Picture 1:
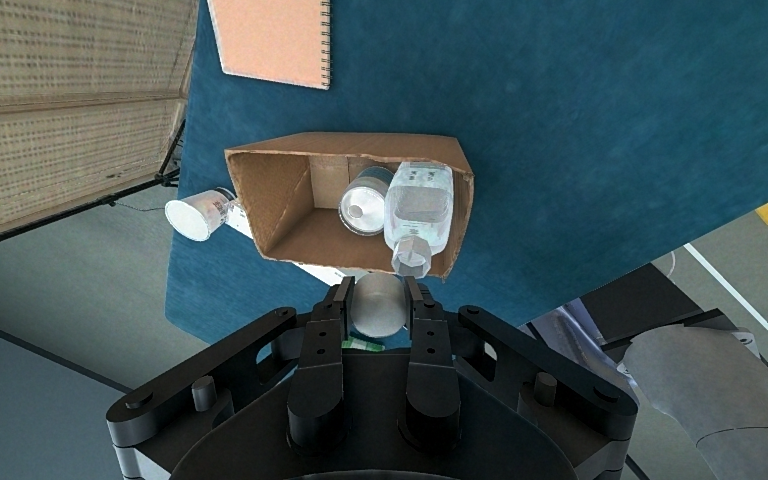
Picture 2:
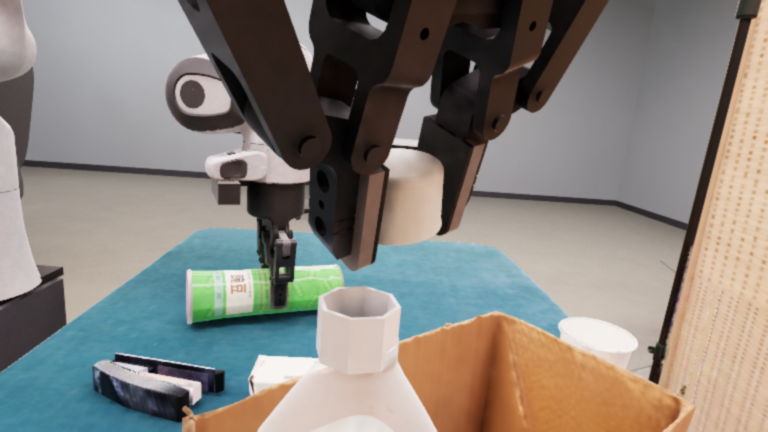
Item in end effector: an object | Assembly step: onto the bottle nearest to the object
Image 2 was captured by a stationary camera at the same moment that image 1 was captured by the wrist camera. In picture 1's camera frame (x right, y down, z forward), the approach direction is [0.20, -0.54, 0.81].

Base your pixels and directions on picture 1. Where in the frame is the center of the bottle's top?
x=410, y=265
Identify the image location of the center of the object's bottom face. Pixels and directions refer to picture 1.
x=379, y=293
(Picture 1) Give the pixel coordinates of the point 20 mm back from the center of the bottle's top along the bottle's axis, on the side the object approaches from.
x=406, y=286
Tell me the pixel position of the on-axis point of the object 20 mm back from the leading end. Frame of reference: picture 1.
x=378, y=316
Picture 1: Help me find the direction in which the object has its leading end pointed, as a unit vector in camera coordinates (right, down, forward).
[-0.01, -0.43, 0.90]
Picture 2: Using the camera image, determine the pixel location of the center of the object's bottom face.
x=393, y=221
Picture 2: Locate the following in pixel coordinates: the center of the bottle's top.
x=359, y=301
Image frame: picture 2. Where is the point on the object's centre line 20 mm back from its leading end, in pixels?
x=394, y=166
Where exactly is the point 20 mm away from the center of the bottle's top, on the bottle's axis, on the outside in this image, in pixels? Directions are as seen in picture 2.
x=364, y=240
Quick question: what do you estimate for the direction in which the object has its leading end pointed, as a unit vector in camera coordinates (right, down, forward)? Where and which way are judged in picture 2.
[0.00, 0.89, 0.45]
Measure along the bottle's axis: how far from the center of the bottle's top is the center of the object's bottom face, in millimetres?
23.1 mm
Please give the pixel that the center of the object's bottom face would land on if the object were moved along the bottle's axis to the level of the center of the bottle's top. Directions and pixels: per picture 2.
x=387, y=285
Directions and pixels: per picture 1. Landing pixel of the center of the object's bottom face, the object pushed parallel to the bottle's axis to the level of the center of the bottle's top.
x=386, y=269
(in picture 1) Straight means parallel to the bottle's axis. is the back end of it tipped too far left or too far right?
right
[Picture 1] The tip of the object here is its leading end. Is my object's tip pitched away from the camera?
Yes.
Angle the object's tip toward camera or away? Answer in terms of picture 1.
toward
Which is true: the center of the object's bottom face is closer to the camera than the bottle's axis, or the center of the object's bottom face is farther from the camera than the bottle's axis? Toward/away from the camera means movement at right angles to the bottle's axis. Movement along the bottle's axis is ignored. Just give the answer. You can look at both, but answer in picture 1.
Farther
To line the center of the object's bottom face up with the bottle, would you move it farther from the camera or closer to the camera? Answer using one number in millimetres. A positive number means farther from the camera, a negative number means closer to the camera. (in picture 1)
-9.0
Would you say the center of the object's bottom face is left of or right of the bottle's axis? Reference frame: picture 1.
Left
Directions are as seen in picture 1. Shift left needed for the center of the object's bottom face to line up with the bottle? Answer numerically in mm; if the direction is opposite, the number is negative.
-15.3
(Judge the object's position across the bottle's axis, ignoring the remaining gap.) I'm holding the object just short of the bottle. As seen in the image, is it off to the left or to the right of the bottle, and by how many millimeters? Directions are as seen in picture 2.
To the right, 9.0 mm
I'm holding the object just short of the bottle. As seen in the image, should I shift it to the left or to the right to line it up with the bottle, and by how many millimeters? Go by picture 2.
To the left, 9.0 mm
